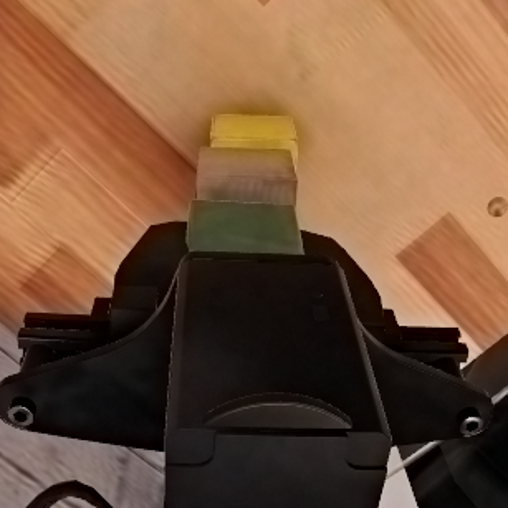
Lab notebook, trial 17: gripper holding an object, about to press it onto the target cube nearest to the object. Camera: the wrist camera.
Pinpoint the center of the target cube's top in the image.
(244, 223)
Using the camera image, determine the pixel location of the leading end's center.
(239, 247)
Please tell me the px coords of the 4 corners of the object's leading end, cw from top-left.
(189, 197), (295, 203), (285, 292), (185, 288)
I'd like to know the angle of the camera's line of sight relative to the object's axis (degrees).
30 deg
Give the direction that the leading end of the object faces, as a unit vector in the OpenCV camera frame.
[-0.06, -0.53, 0.85]
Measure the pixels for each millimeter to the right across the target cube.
3.4
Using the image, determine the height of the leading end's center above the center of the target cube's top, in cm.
1.64 cm
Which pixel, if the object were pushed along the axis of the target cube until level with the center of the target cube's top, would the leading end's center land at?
(238, 223)
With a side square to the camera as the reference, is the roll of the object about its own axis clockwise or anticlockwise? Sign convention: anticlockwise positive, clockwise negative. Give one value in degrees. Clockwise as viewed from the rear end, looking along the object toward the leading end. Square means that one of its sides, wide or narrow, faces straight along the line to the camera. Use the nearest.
-6
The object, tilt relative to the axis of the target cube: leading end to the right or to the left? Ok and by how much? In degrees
Left, 1 deg
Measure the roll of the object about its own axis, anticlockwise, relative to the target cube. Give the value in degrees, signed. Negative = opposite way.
-1
